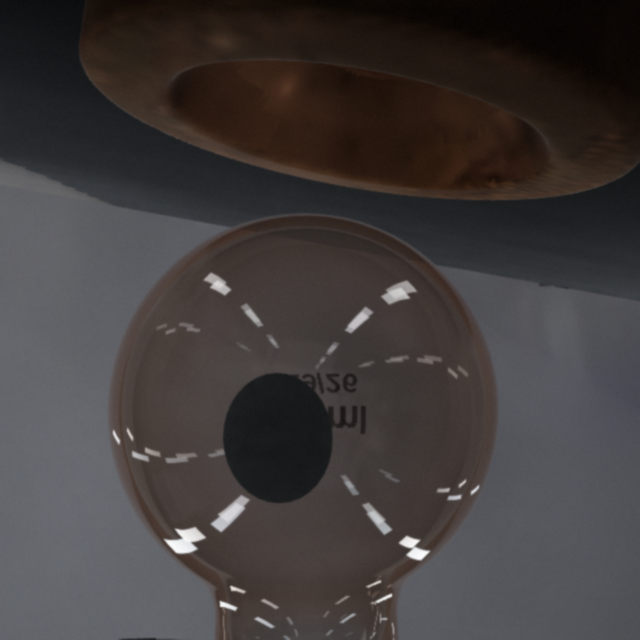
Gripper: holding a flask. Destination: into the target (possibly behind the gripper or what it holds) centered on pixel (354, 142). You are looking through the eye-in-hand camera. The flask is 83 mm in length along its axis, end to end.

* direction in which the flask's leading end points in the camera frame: [-0.01, -0.99, 0.14]
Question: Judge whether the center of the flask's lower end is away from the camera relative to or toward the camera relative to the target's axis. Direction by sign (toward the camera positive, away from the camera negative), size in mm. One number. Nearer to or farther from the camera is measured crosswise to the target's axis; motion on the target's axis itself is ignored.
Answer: +7
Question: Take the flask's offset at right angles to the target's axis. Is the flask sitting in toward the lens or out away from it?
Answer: in
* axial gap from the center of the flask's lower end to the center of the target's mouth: 14 mm
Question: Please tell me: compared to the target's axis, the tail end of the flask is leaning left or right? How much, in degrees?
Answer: right, 10.3°
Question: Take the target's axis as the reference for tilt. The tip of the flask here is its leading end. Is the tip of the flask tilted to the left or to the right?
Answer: The tip is tilted to the left.
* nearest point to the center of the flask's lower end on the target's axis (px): [338, 233]
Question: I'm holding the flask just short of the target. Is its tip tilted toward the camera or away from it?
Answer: Away from the camera.
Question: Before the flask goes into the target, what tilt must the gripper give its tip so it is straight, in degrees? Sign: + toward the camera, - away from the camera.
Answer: +12.0°
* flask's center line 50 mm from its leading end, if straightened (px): [245, 556]
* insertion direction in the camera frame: [0.17, -0.98, -0.07]
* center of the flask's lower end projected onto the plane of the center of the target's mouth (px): [320, 123]
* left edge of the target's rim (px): [172, 109]
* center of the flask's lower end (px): [303, 222]
